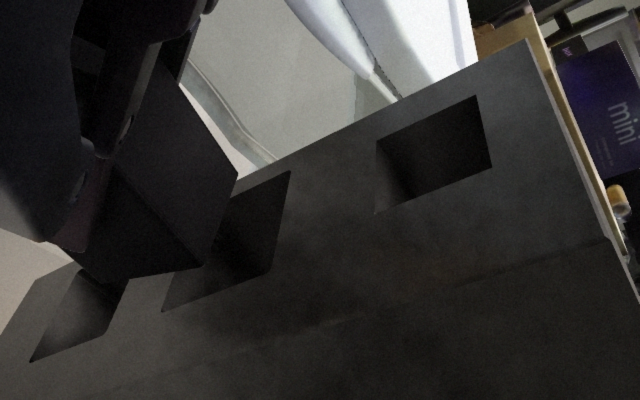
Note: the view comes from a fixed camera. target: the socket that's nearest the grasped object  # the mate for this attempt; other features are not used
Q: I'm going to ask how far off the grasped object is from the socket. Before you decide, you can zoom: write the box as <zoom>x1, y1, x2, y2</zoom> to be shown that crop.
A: <zoom>0, 30, 370, 400</zoom>
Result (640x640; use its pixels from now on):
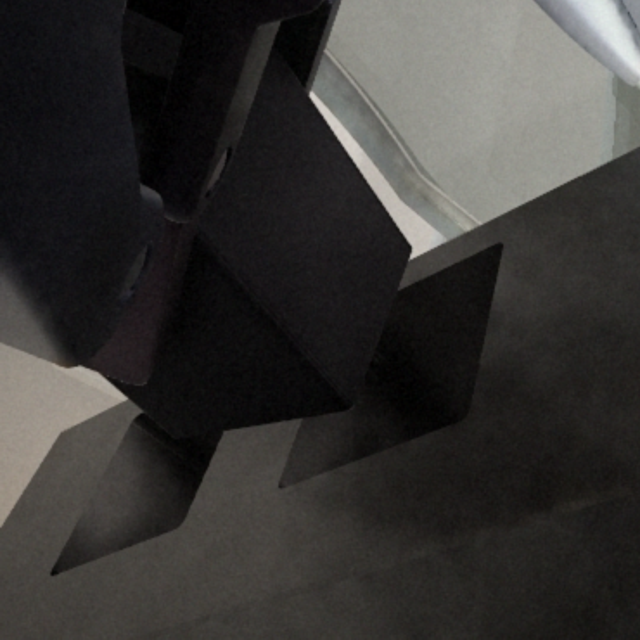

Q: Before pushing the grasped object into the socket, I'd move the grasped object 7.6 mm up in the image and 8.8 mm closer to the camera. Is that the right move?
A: Not yet. Tilt the grasped object's tail end 6.7 deg down in the image and 8.3 deg farther from the camera, pivoting on its leading end. Twist it 4.1 deg counterclockwise, as seen from its tail end. Then make that move, and guide it straight in.

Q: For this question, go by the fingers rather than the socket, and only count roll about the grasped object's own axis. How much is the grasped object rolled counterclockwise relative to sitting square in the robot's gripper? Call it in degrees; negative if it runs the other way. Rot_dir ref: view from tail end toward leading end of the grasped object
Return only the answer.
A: 1.5
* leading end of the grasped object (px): [299, 342]
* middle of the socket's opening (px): [394, 361]
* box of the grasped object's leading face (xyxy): [174, 248, 417, 443]
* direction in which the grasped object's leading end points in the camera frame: [0.40, 0.68, 0.62]
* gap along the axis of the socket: 9.9 mm
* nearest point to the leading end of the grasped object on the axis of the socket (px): [351, 321]
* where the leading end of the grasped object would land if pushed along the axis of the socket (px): [342, 379]
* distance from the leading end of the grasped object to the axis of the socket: 11.6 mm
